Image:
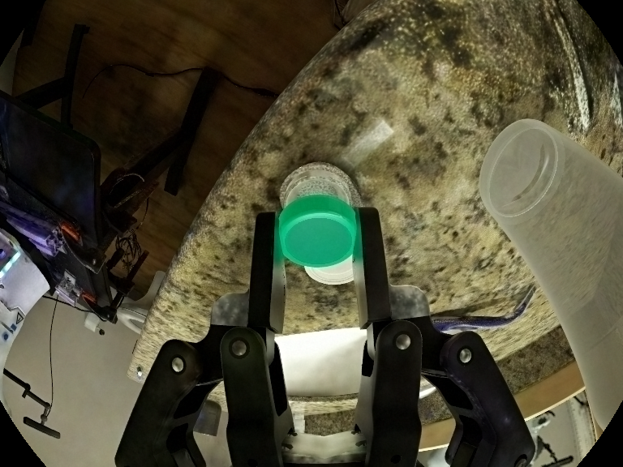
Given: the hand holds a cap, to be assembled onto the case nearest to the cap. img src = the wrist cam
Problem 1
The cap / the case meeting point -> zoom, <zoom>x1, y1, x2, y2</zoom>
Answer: <zoom>270, 150, 400, 280</zoom>
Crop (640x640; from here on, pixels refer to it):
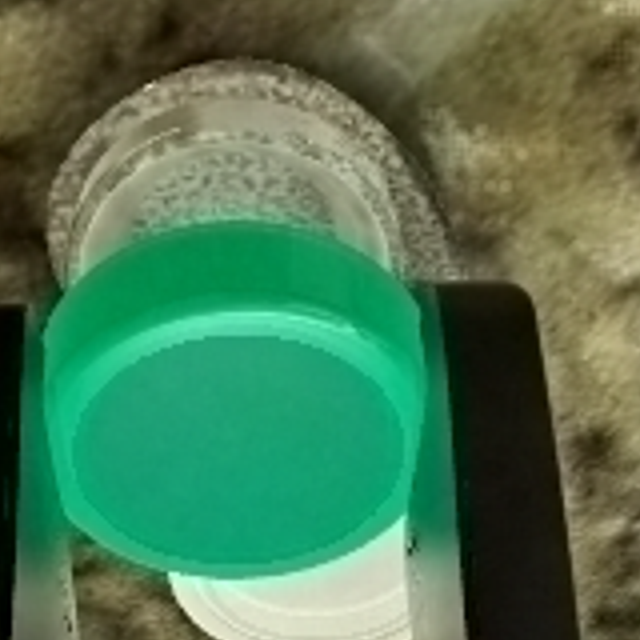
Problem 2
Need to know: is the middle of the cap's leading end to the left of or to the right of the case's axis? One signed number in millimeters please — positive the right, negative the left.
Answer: 0
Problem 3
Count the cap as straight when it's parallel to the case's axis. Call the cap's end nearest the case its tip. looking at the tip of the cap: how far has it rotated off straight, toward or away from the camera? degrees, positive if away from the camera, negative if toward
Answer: -3.5°
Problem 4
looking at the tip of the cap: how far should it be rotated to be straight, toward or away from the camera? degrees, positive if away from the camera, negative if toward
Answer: +3.5°
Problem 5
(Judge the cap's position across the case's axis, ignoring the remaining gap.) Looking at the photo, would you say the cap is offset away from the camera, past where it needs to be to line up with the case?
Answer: Yes
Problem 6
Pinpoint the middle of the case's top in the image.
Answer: (235, 280)
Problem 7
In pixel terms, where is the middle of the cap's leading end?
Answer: (236, 380)
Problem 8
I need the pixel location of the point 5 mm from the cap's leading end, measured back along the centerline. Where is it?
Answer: (237, 426)
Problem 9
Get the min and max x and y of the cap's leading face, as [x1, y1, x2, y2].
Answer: [37, 218, 434, 510]
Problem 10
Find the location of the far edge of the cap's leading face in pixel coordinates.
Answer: (236, 511)
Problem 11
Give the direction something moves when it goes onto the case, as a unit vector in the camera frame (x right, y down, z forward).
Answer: [0.02, -0.65, 0.76]
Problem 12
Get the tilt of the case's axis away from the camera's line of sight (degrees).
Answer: 34.6 degrees
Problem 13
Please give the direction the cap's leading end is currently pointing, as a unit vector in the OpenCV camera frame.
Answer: [0.00, -0.70, 0.71]
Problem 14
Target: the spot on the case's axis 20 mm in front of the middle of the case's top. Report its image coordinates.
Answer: (236, 447)
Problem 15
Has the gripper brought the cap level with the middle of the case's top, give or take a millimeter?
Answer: No
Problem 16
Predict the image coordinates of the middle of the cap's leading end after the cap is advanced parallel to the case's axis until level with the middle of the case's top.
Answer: (235, 321)
